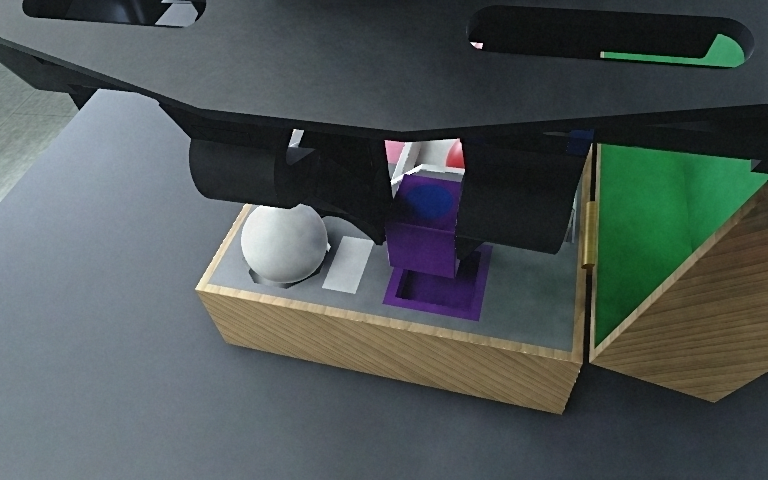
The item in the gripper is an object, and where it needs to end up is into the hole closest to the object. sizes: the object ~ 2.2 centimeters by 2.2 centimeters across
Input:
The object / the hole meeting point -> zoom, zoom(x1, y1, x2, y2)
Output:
zoom(350, 170, 540, 360)
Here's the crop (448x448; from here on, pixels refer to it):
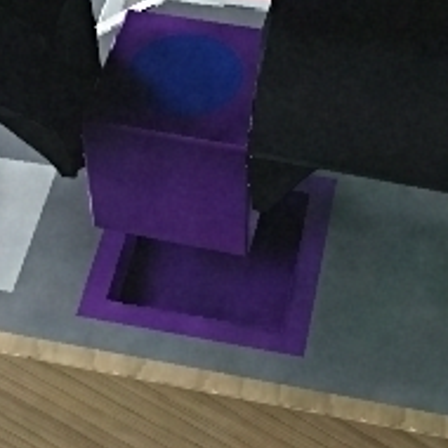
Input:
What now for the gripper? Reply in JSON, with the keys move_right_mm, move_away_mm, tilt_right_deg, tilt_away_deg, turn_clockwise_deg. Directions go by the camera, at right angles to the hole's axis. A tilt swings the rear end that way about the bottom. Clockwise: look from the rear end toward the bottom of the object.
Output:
{"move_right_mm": 3.0, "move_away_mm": -3.7, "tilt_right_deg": 0, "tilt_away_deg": 0, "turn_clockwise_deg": -1}
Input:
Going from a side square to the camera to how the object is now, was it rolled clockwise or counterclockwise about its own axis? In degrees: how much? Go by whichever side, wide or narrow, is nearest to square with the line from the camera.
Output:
Clockwise, 16°
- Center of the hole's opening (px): (210,245)
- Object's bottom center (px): (188,183)
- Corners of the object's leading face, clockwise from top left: (135,115), (281,140), (247,259), (91,228)
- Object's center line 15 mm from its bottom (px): (186,111)
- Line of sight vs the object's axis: 40°
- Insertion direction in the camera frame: [0.08, 0.65, 0.76]
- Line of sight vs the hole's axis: 37°
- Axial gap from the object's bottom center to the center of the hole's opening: 9.6 mm
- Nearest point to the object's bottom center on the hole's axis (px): (209,203)
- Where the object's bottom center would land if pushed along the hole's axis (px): (189,225)
